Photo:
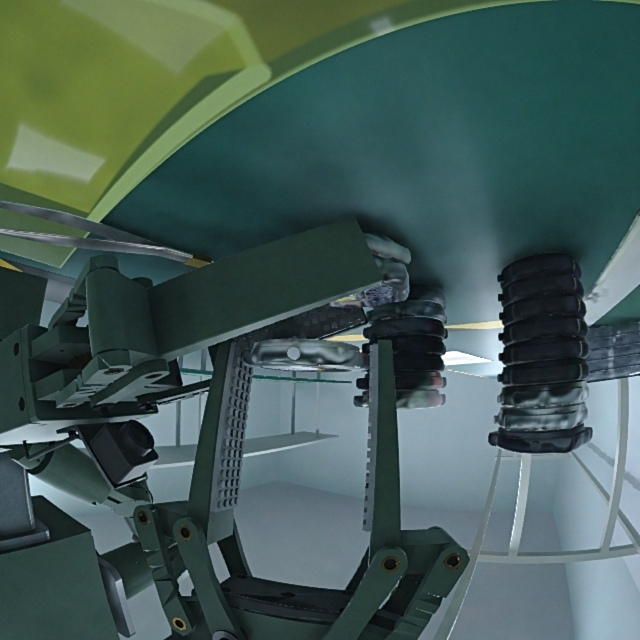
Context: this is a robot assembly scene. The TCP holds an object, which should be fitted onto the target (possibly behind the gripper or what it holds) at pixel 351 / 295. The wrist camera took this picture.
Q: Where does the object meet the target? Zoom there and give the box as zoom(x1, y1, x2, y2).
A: zoom(150, 130, 510, 490)
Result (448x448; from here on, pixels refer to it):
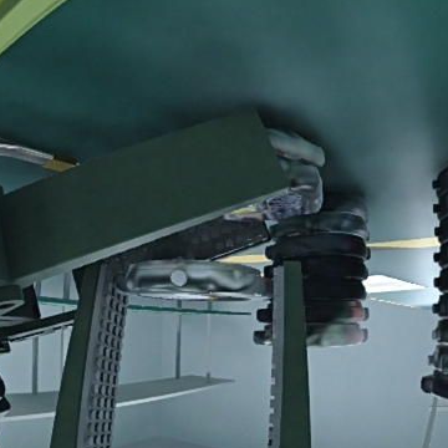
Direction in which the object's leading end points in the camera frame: [0.03, -0.98, 0.21]
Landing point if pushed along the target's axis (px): [196, 208]

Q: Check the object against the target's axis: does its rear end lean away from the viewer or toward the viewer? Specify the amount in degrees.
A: 0°

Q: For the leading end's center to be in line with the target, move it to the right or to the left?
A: Right

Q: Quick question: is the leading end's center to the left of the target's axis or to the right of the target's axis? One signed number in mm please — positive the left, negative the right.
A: 17.9
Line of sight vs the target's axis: 73°
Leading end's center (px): [195, 269]

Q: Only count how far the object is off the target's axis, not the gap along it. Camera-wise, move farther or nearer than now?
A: Nearer

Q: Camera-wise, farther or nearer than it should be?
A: Farther
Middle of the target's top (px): [250, 206]
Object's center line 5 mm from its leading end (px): [194, 284]
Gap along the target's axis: 20.4 mm
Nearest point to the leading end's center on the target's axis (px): [251, 268]
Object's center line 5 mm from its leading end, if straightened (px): [194, 284]
